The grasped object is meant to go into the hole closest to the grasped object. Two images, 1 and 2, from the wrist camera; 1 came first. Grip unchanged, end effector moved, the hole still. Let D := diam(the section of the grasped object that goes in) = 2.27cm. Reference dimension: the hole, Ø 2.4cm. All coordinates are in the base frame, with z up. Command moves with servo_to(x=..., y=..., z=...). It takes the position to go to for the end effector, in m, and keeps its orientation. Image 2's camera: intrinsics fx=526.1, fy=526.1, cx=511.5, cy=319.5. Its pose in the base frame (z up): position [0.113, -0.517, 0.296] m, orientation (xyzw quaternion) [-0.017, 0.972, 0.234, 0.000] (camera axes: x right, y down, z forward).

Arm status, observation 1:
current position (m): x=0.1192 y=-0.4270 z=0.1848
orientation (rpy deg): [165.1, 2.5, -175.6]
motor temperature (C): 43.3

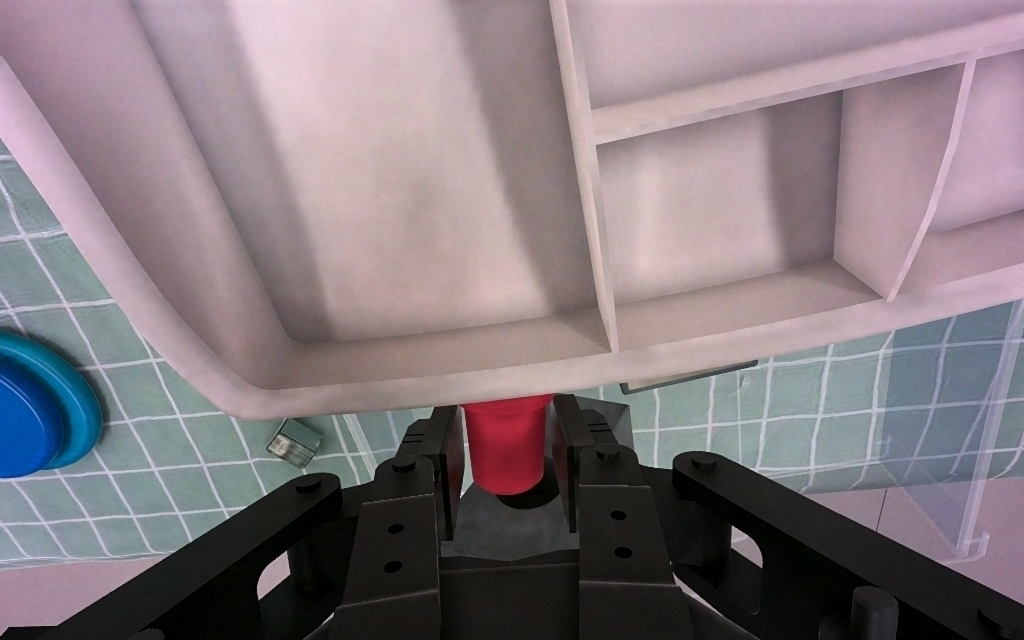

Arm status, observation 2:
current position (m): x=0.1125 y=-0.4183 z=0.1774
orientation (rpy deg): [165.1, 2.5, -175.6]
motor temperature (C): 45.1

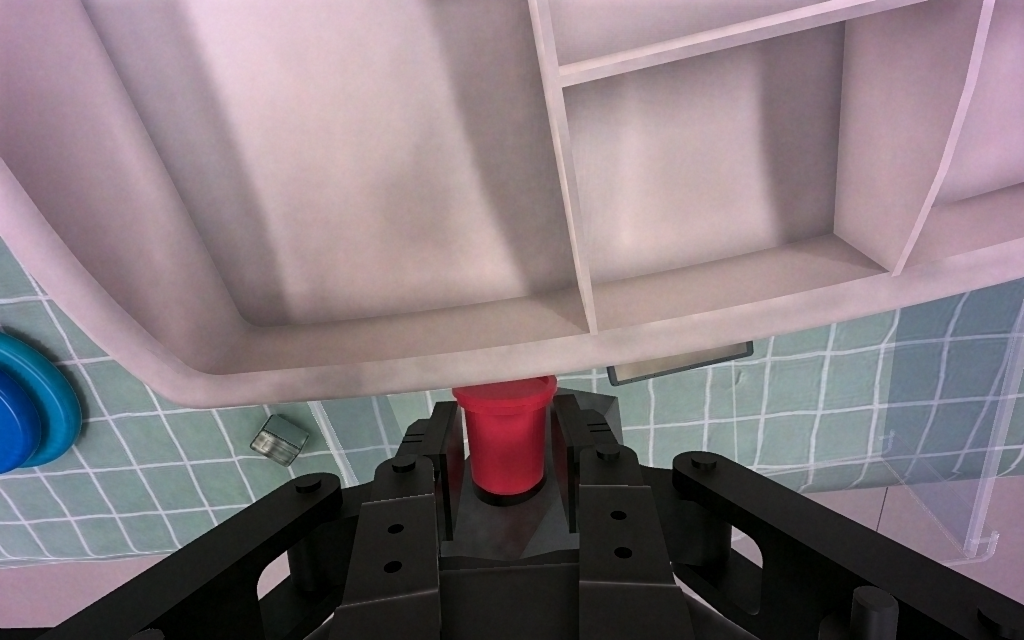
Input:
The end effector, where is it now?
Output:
x=0.1125 y=-0.4183 z=0.1774

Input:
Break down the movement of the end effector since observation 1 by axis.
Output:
x=-0.0067 y=0.0087 z=-0.0074

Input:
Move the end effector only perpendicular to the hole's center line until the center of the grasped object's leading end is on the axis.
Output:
servo_to(x=0.1131, y=-0.4182, z=0.1706)
